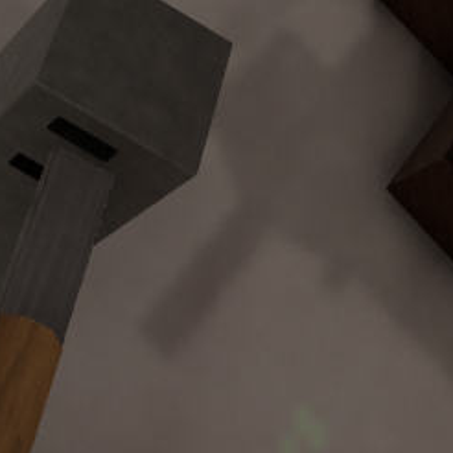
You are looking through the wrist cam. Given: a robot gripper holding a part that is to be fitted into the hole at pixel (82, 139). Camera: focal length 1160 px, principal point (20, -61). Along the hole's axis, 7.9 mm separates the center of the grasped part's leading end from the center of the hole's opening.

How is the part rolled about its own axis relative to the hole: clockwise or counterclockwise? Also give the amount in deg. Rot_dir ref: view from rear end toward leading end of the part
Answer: 1.7° counterclockwise
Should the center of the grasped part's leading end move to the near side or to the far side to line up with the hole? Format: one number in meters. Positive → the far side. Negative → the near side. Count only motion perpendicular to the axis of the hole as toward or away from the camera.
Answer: 0.006
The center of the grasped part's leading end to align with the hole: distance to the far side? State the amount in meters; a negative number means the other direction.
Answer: 0.006
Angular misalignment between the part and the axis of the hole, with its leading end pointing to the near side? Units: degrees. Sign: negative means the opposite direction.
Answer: -0.2
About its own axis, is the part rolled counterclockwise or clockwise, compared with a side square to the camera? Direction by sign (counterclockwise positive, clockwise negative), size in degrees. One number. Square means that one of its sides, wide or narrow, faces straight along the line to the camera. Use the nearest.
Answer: -16.3
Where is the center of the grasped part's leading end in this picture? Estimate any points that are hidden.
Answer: (82, 163)
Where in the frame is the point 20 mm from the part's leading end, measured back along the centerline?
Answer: (42, 281)
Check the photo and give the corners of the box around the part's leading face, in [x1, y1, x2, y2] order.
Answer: [49, 143, 116, 183]
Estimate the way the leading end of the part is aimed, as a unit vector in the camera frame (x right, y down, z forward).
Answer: [0.31, -0.69, 0.65]
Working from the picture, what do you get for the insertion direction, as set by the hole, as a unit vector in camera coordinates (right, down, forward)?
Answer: [0.32, -0.69, 0.65]
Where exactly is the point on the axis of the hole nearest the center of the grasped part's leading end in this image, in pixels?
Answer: (67, 180)
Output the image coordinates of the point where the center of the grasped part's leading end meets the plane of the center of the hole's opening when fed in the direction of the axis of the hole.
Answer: (97, 122)
